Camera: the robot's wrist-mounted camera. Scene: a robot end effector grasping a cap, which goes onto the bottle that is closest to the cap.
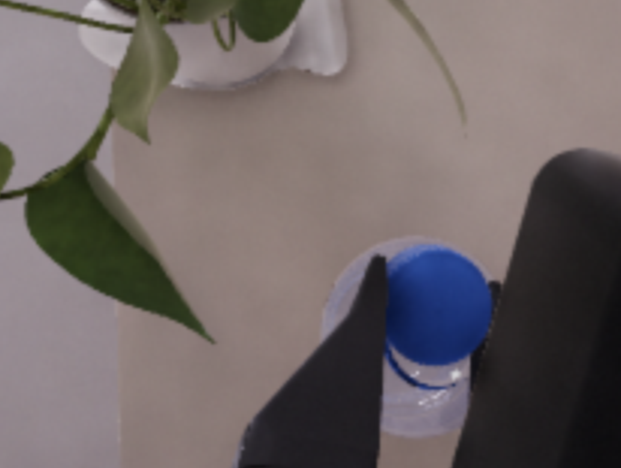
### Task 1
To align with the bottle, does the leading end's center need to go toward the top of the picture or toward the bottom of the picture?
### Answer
Down
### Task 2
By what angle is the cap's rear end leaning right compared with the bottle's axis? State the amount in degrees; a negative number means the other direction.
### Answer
3
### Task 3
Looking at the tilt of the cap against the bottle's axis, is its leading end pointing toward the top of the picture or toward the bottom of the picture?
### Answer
Up
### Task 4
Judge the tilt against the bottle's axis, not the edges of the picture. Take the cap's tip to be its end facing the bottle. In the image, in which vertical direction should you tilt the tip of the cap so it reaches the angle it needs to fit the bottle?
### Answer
Down
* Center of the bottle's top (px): (439, 335)
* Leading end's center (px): (427, 301)
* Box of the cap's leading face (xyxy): [372, 244, 482, 358]
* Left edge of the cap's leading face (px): (372, 301)
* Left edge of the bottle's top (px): (391, 335)
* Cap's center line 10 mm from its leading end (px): (435, 306)
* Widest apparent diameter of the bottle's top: 99 px
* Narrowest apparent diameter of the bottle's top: 92 px
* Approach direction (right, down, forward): [-0.10, 0.27, 0.96]
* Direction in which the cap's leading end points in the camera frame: [-0.16, 0.11, 0.98]
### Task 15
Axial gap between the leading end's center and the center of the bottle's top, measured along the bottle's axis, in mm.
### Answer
Hard to tell from nearly end-on: roughly 0 to 14 mm. A side view would settle it.
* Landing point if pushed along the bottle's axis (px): (424, 301)
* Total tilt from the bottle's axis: 10°
